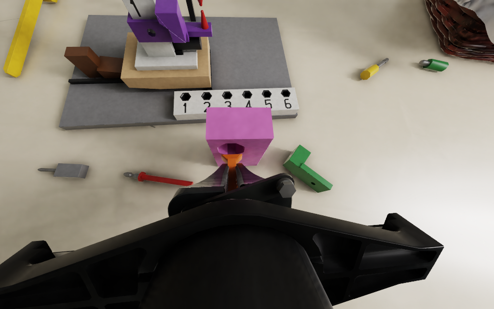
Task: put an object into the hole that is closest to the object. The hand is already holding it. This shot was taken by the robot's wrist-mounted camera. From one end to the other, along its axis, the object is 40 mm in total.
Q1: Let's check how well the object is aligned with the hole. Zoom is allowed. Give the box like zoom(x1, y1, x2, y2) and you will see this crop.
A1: zoom(180, 120, 280, 220)
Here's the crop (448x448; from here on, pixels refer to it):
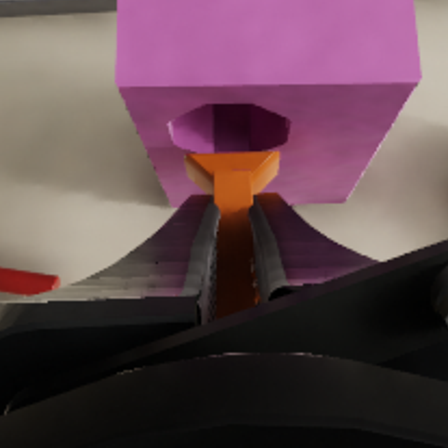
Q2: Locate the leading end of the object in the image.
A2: (232, 160)
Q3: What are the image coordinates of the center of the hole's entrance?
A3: (230, 133)
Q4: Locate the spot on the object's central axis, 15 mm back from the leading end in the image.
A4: (234, 232)
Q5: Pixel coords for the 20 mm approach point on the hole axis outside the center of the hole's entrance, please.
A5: (232, 235)
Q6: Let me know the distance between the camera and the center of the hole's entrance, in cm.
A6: 13.7 cm
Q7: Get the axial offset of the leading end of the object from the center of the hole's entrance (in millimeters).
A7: 3.1 mm
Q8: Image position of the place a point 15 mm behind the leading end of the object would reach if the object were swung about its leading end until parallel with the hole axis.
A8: (233, 233)
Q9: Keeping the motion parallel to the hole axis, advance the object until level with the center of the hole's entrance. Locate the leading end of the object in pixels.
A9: (232, 146)
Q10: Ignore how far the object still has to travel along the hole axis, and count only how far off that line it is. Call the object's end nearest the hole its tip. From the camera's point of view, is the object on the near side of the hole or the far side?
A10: The far side.
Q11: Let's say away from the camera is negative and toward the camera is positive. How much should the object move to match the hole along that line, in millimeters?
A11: +8.5 mm
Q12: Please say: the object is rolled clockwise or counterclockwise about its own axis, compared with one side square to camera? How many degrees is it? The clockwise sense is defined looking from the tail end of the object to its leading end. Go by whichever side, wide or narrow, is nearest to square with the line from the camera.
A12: 0°
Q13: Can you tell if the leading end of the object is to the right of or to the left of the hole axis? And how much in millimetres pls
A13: right, 0.3 mm
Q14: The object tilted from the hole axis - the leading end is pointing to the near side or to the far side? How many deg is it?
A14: far side, 2°
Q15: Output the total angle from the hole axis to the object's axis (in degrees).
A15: 3°
